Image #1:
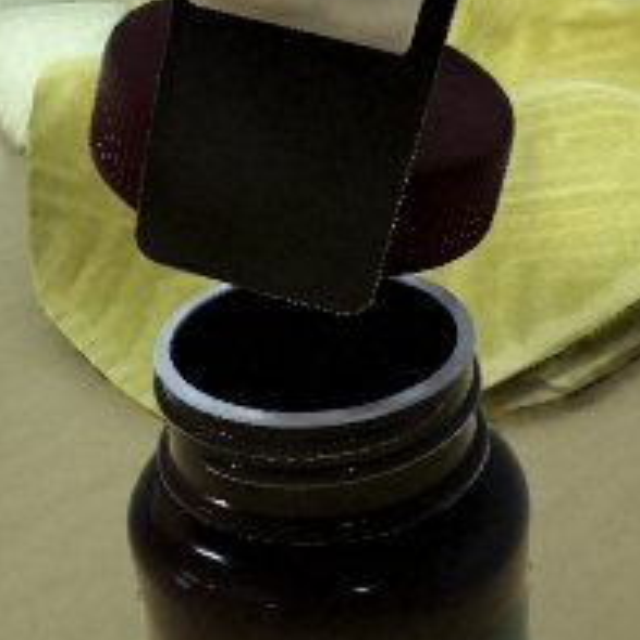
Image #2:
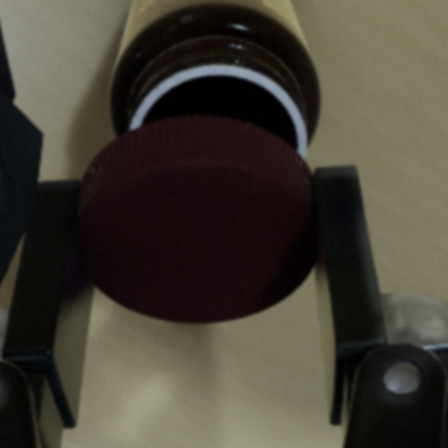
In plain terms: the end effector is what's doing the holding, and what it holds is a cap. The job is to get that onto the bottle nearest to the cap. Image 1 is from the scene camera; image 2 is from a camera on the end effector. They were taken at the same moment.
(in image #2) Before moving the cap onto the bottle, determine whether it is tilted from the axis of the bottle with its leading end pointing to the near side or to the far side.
near side

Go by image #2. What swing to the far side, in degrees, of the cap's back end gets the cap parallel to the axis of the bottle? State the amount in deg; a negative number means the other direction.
-16

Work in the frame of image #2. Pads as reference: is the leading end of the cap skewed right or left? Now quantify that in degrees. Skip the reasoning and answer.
0°

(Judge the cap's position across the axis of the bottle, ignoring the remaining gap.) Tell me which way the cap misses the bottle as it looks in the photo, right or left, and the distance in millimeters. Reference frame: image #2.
Left, 3.7 millimeters

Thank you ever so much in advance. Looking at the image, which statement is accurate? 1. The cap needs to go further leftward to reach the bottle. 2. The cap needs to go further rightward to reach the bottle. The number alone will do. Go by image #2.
2
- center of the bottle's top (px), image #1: (313, 334)
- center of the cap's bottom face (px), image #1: (293, 167)
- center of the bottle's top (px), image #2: (217, 150)
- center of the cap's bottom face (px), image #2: (198, 206)
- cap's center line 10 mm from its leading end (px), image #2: (197, 249)
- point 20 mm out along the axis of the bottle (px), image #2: (219, 200)
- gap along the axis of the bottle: 21.5 mm
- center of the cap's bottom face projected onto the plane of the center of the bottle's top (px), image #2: (198, 152)
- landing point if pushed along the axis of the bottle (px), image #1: (309, 351)
